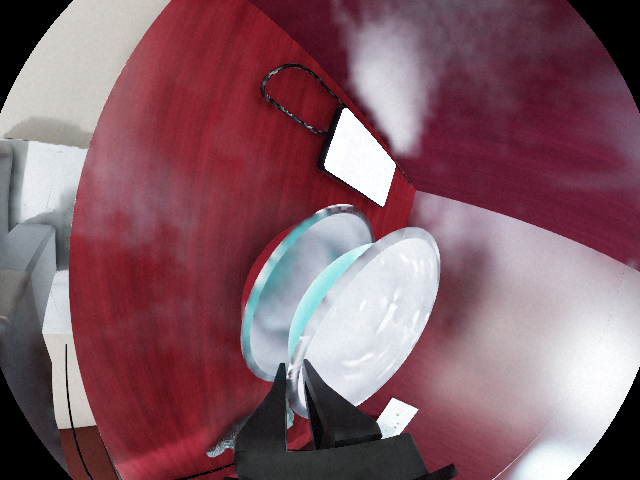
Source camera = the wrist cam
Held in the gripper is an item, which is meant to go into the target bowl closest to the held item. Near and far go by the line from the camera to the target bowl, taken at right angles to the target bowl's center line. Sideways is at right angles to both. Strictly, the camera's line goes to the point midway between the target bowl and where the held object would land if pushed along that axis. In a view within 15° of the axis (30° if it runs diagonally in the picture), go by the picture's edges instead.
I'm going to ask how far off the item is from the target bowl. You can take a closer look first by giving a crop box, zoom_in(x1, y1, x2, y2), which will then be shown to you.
zoom_in(140, 70, 490, 420)
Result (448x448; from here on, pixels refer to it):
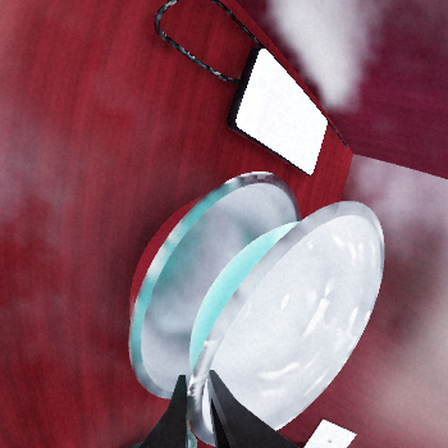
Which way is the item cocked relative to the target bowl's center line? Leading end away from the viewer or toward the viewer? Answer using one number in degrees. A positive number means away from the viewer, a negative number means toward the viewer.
+12
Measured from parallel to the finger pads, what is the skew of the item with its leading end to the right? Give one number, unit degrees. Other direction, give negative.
-28
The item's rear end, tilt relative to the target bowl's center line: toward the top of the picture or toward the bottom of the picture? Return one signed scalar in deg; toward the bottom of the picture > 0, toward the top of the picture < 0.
+5
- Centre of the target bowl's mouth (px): (237, 298)
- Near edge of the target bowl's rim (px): (168, 258)
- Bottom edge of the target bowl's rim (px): (180, 392)
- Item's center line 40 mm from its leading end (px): (304, 336)
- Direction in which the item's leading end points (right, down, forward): [-0.61, -0.27, 0.75]
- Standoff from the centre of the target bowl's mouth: 21.2 mm
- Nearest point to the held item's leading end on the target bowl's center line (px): (260, 310)
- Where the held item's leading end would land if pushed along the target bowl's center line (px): (238, 295)
